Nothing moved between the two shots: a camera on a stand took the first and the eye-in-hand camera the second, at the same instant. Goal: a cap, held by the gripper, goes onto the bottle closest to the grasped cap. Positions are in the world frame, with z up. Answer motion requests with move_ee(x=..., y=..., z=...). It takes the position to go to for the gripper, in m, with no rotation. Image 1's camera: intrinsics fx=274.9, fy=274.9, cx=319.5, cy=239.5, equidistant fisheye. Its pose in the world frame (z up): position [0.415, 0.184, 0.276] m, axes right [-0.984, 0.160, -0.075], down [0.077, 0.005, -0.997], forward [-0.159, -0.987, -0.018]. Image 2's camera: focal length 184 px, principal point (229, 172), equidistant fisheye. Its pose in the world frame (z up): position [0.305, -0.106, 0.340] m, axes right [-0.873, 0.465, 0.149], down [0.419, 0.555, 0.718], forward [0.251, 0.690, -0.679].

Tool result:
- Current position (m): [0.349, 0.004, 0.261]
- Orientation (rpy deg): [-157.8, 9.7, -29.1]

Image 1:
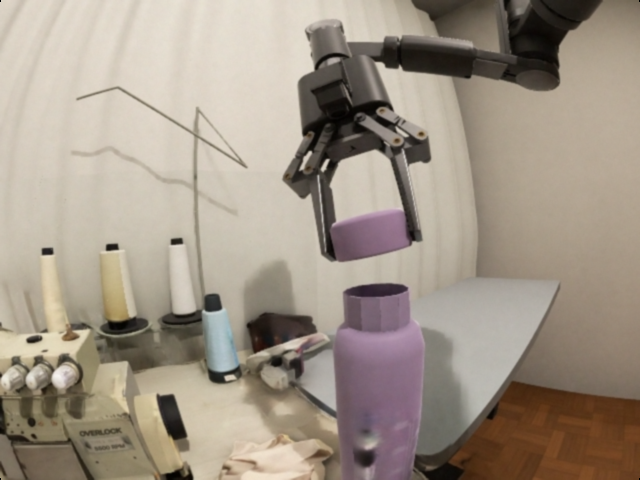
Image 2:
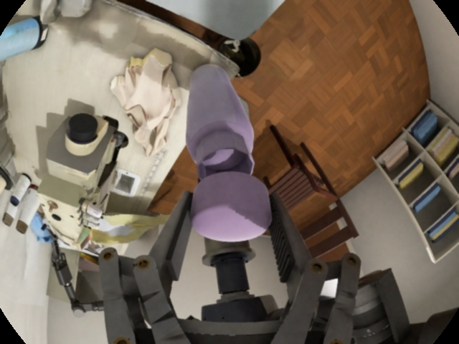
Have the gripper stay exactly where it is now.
move_ee(x=0.349, y=0.004, z=0.261)

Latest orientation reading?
[-157.8, 9.7, -29.1]
